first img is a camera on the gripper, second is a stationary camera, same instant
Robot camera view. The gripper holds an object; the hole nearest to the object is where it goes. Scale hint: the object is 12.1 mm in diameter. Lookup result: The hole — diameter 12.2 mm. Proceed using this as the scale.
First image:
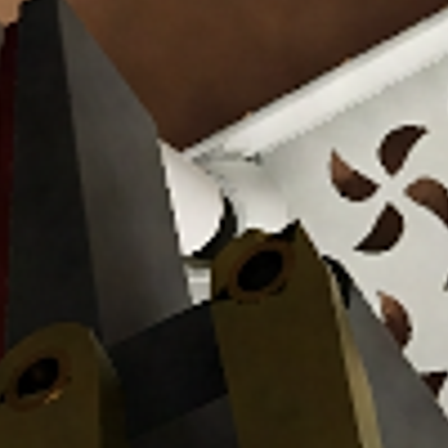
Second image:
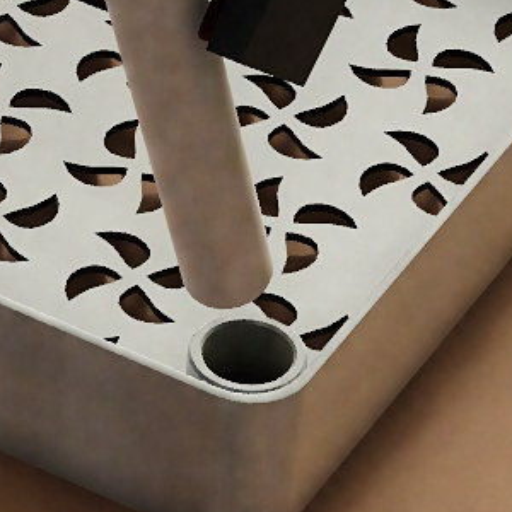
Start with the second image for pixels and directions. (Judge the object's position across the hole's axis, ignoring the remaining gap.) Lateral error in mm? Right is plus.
-3.6 mm
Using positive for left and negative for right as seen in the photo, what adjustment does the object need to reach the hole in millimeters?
-3.6 mm
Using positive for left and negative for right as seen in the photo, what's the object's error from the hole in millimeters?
+3.6 mm
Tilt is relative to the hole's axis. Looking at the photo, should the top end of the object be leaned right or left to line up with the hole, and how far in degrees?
Right, 10°
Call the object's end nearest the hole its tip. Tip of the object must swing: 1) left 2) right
1
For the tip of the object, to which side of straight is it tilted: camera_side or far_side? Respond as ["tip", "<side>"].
["tip", "far_side"]
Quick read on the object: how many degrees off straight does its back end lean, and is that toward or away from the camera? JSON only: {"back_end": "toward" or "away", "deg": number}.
{"back_end": "toward", "deg": 18}
